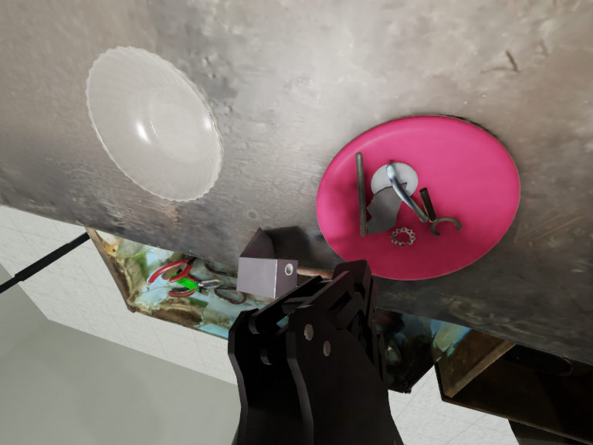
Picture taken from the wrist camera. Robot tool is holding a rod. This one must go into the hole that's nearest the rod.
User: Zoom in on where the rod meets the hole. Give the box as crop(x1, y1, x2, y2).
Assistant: crop(260, 220, 360, 320)
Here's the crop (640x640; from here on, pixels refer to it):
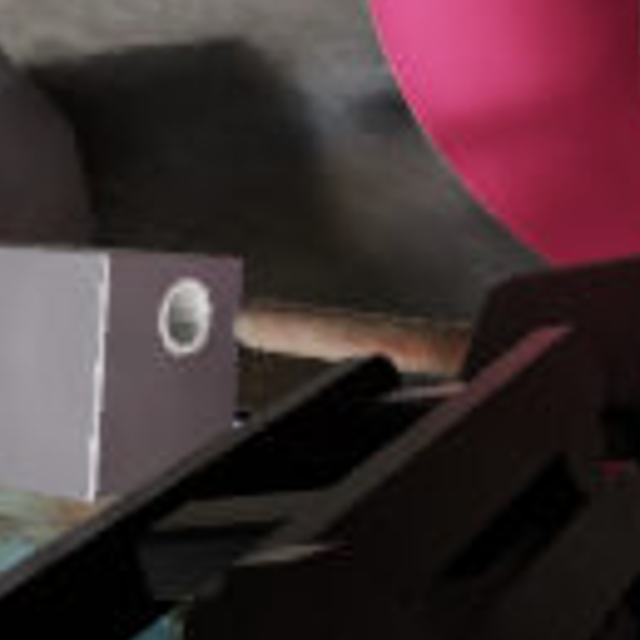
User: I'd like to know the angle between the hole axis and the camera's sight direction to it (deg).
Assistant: 51.1
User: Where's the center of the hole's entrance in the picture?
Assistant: [186, 317]
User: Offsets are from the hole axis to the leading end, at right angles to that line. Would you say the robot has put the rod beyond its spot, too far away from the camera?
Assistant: Yes
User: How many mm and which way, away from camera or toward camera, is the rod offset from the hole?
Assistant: 3 mm away from the camera.
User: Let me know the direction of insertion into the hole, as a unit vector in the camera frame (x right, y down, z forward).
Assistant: [-0.79, 0.04, 0.61]
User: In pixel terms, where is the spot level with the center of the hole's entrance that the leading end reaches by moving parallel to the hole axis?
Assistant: [204, 318]
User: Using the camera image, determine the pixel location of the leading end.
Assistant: [239, 321]
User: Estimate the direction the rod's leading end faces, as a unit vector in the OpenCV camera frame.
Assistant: [-0.70, 0.05, 0.71]
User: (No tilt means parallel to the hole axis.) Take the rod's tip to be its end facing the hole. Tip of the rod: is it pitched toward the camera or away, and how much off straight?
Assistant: Away, 8.1°
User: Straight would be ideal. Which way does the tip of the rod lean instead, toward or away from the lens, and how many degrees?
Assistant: Away from the lens, 8.1°
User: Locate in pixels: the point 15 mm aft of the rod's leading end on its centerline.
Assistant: [344, 335]
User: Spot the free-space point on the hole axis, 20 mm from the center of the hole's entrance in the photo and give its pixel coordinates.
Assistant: [341, 333]
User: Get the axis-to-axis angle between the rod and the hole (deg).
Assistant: 8.2
